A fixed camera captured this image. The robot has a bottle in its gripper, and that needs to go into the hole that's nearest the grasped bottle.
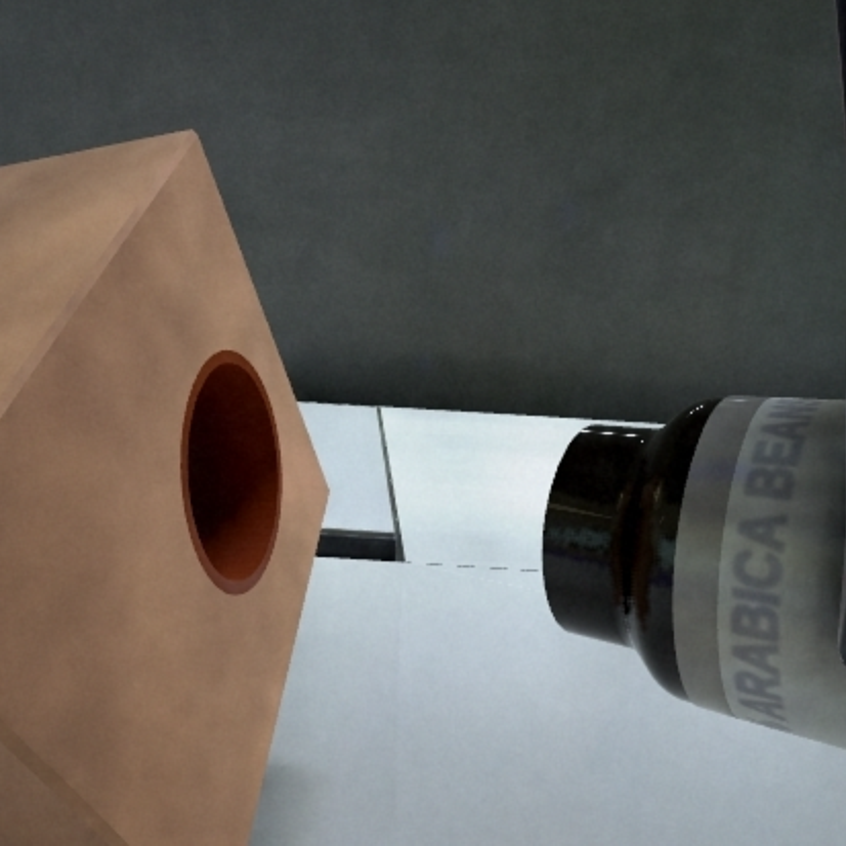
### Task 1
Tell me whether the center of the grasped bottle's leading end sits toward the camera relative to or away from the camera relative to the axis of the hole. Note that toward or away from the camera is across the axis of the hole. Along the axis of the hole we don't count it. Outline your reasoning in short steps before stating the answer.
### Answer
Leading end at (589, 528), hole at (238, 470)
Gap along the axis ≈ 38.1 mm
Pushed straight in, it lands at (196, 538)
Its miss has a component of 43.7 px toward the camera
Scale that way ≈ 3.99 px/mm
Offset = 43.7 / 3.99 = 11.0 mm
=> toward
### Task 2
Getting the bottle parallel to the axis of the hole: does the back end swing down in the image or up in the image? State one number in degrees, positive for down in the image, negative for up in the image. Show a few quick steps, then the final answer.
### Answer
Leading end at (589, 528)
10 mm back along its center line: (711, 547)
If it were straight, that would be at (714, 524)
The difference has a component of 20.1 px down in the image
At about 12.49 px/mm, that's 20.1 / 12.49 = 1.6 mm
Its back end leans asin(1.6 / 10) = 9° that way, so its leading end points up in the image
=> -9
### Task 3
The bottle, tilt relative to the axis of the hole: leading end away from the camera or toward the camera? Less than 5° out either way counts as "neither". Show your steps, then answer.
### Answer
If it were straight, the bottle would be seen about 90° from end-on
It's seen about 68° from end-on
Its back end leans 90 - 68 = 22° toward the camera, so its leading end points away from the camera
=> away
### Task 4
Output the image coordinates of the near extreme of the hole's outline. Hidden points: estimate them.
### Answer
(187, 468)
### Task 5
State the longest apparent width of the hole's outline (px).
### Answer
218 px
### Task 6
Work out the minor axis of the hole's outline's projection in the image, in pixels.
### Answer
90 px
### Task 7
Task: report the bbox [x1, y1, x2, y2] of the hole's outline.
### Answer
[188, 362, 277, 581]
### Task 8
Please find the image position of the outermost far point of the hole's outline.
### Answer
(277, 472)
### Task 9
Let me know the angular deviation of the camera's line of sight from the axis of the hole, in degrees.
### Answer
66°
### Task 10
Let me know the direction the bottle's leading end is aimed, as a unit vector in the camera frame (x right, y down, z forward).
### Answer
[-0.75, -0.05, 0.66]
